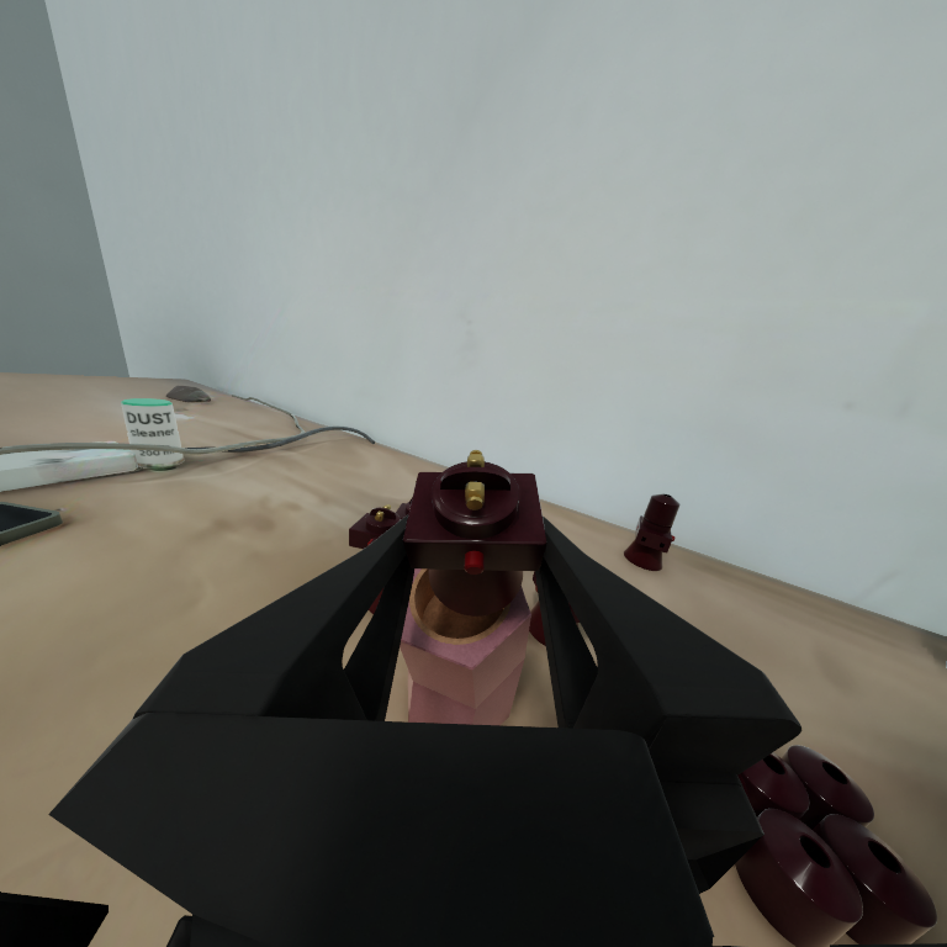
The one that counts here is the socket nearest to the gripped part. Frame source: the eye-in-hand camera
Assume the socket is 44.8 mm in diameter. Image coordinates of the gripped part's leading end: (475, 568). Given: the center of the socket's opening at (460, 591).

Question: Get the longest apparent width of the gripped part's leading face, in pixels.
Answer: 94
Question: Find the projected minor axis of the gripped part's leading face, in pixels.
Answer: 87
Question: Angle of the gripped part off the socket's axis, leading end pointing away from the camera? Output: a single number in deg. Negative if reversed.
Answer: 8
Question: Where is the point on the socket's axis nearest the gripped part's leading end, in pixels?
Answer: (458, 574)
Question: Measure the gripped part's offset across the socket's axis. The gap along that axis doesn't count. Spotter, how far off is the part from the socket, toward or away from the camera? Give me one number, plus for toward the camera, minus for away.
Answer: -2.3 mm
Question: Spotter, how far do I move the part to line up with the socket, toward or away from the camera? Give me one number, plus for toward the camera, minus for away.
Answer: +2.3 mm
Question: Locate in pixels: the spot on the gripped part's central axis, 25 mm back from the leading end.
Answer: (475, 537)
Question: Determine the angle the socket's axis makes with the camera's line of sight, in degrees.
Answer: 33
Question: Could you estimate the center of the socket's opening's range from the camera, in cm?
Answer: 15.8 cm
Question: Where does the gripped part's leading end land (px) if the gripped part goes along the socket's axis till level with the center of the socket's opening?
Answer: (476, 585)
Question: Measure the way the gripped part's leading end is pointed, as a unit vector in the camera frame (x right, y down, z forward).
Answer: [0.01, 0.72, 0.69]
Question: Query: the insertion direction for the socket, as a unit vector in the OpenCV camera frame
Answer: [0.03, 0.81, 0.59]
